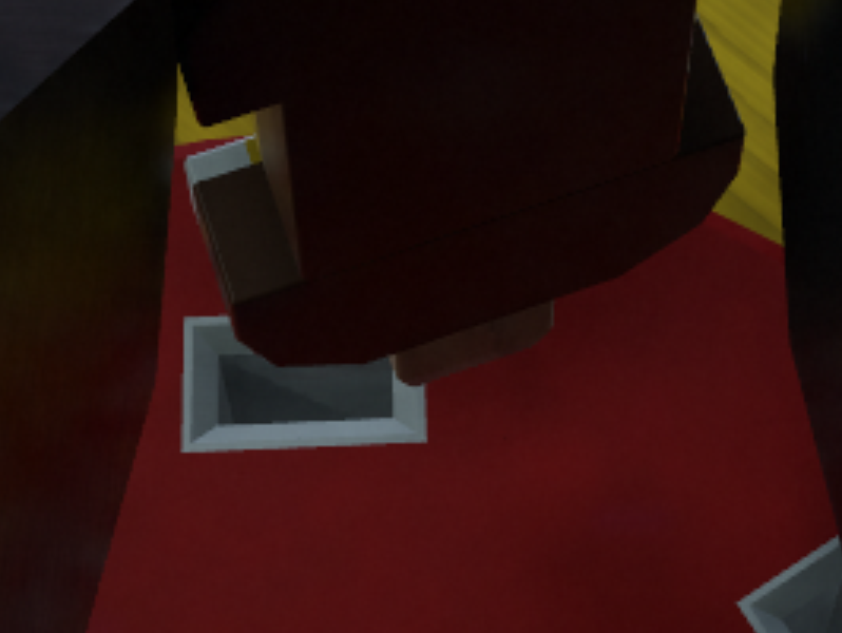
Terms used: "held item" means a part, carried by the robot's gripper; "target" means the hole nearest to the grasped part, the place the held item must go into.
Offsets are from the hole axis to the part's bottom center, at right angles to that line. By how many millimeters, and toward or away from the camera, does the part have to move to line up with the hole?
2.9 mm away from the camera.
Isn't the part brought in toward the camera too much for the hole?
Yes
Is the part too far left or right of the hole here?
right
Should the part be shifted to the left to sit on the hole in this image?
Yes
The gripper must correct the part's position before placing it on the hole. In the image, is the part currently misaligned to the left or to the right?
To the right
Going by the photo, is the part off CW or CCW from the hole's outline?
It's off 17° CCW.
